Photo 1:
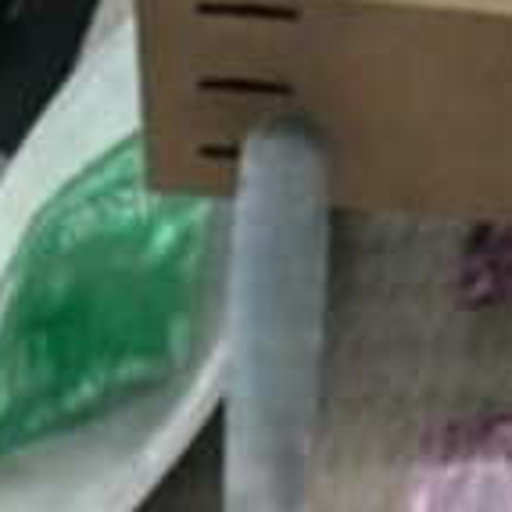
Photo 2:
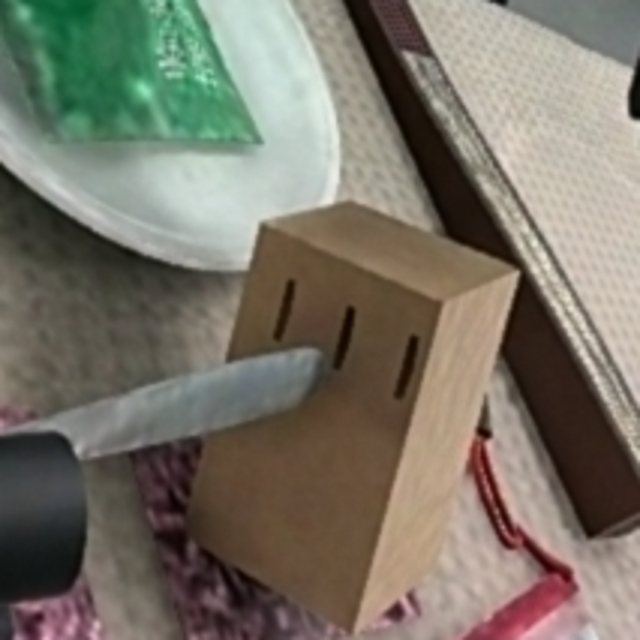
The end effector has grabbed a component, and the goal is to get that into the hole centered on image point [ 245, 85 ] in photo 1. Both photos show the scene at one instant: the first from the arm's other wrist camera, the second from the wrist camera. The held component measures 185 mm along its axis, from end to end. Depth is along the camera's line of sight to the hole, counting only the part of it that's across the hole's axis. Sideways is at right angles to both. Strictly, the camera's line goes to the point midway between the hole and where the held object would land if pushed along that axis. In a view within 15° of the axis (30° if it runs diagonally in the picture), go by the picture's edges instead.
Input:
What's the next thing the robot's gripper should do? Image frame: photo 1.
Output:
Tilt the component's rear end 10.3° toward the camera, pivoting on its leading end. Move the component 6.6 mm left. Then push it straight in.
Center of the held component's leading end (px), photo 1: [288, 111]
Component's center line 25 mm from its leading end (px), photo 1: [279, 262]
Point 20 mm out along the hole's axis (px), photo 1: [234, 186]
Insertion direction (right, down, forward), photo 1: [0.08, -0.91, 0.40]
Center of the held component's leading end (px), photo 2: [325, 371]
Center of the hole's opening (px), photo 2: [344, 338]
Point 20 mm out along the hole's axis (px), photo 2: [295, 359]
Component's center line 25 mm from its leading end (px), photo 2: [241, 392]
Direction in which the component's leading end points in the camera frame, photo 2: [0.64, 0.05, 0.77]
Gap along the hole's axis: 4.2 mm
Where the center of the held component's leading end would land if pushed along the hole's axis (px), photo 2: [335, 366]
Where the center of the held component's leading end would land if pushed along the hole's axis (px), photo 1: [289, 91]
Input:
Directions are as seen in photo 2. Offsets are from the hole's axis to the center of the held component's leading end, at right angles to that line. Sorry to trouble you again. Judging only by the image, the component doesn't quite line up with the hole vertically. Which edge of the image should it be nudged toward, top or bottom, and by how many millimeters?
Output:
Top, 4.4 mm
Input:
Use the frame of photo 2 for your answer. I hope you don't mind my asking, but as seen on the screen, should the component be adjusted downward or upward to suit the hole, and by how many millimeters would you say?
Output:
Upward, 4.4 mm
